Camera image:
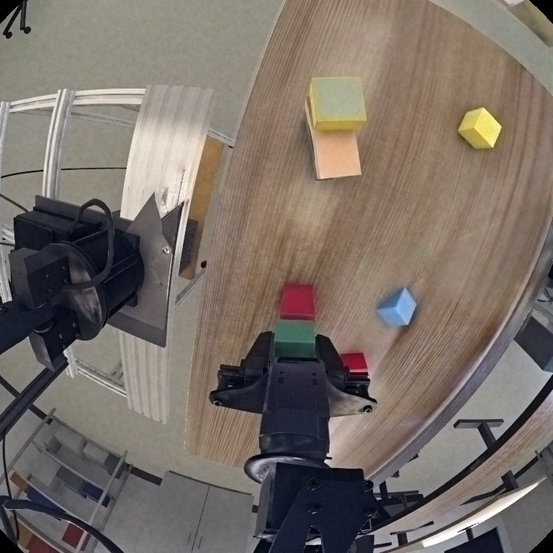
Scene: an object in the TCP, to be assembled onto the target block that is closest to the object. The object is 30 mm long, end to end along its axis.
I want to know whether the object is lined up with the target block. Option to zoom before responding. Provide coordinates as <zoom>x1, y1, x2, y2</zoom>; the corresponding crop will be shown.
<zoom>230, 280, 330, 380</zoom>
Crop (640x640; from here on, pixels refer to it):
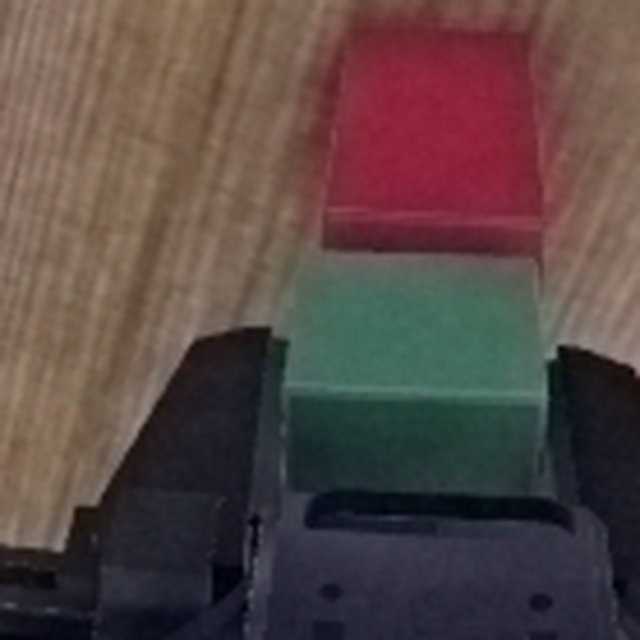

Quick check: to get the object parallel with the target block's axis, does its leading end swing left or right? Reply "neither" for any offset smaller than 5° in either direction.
neither

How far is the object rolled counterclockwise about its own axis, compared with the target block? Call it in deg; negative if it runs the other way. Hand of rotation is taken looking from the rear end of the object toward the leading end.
+1
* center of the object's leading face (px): (413, 346)
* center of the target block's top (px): (429, 311)
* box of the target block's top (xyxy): [316, 210, 550, 405]
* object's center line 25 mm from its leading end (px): (411, 468)
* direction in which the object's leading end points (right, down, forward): [0.07, -0.37, 0.92]
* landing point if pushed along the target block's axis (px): (414, 322)
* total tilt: 1°
